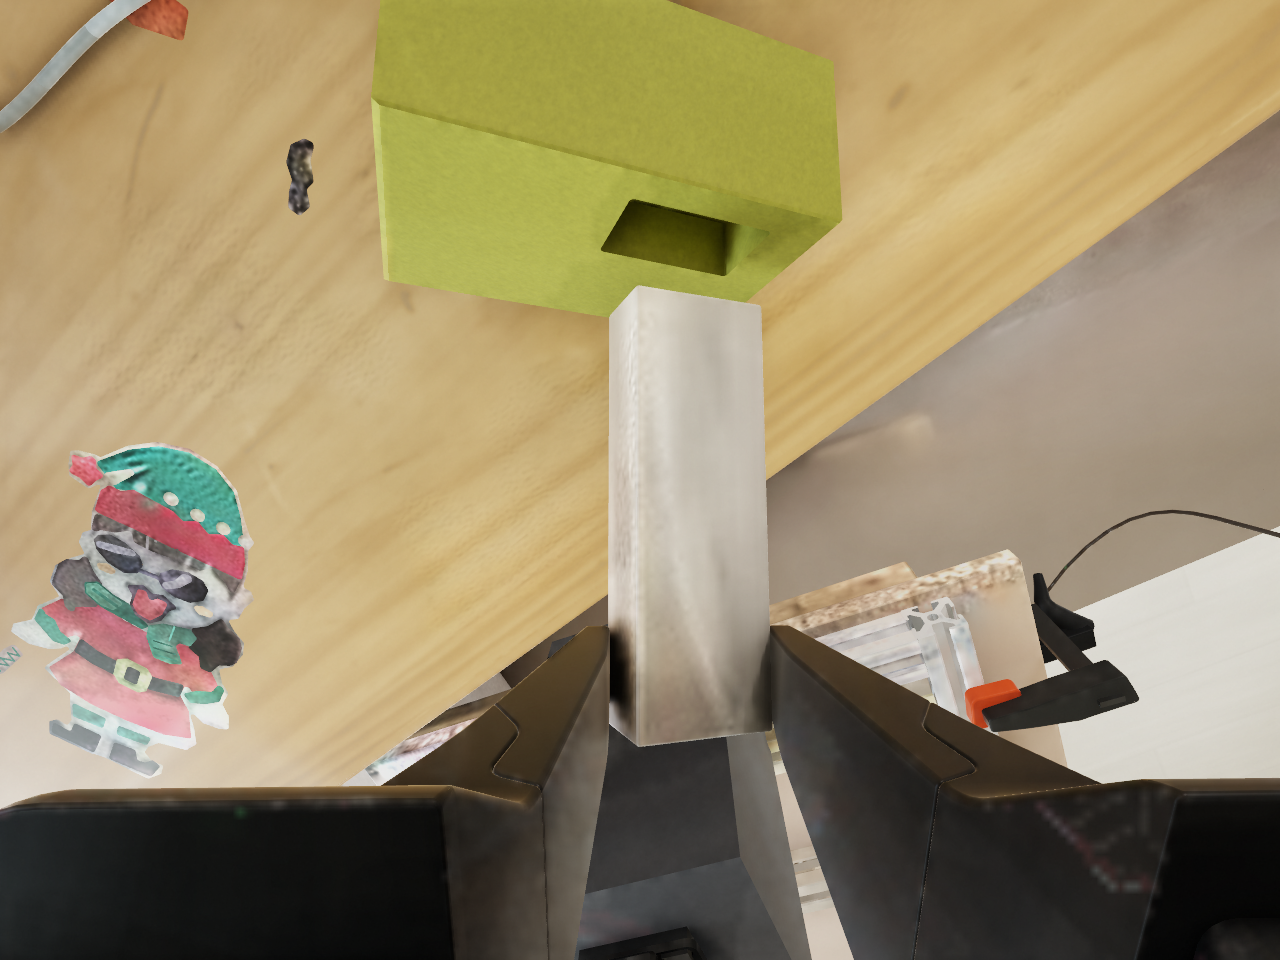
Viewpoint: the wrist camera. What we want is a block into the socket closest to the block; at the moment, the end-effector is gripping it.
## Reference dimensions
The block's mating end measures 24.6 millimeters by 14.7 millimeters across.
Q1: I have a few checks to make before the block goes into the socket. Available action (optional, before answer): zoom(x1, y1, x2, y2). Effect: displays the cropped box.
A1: zoom(360, 90, 1110, 840)
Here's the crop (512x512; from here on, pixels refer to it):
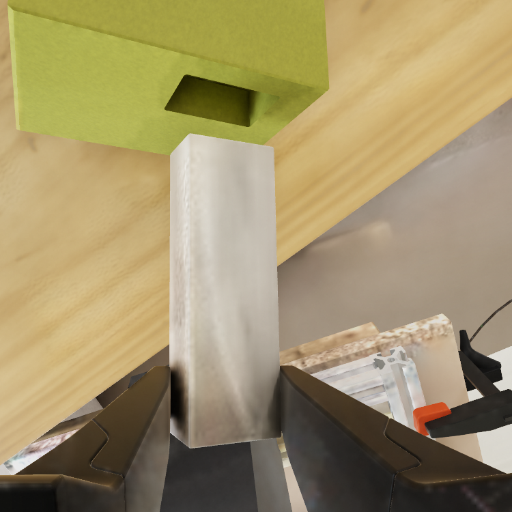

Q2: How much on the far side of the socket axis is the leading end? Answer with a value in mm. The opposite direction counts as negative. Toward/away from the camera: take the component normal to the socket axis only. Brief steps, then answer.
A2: Leading end at [221, 149], socket at [220, 103]
Gap along the axis ≈ 12.2 mm
Pushed straight in, it lands at [220, 108]
Its miss has a component of 5.3 px away from the camera
Scale that way ≈ 2.01 px/mm
Offset = 5.3 / 2.01 = 2.6 mm
So: 2.6

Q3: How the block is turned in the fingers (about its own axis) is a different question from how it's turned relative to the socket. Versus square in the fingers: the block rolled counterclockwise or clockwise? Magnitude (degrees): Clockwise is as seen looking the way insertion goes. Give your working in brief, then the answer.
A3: Across its leading end, its midline runs from [178, 143] to [260, 156]
Square in the fingers, that would run from [175, 149] to [266, 150]
So it's rolled about 20° clockwise
So: 20° clockwise

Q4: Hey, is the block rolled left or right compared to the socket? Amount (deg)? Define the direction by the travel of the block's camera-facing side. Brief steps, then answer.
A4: Across its leading end, its midline runs from [178, 143] to [260, 156]
Matched to the socket, that would run from [178, 143] to [260, 155]
So it's rolled about 0°
So: 0°

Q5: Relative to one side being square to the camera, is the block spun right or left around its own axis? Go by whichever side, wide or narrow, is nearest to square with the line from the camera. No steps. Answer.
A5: right

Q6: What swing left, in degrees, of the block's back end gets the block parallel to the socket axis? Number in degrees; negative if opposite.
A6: 0

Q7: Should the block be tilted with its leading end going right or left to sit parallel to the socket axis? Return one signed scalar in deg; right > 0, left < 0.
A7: 0

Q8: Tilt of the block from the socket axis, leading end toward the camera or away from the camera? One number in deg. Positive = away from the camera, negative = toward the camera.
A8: -3

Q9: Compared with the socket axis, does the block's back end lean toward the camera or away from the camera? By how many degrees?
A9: 3° away
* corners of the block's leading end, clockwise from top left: [188, 132], [274, 146], [248, 164], [169, 153]
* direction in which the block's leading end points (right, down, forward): [0.00, -0.99, 0.12]
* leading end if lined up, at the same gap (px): [220, 145]
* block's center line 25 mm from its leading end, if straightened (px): [221, 239]
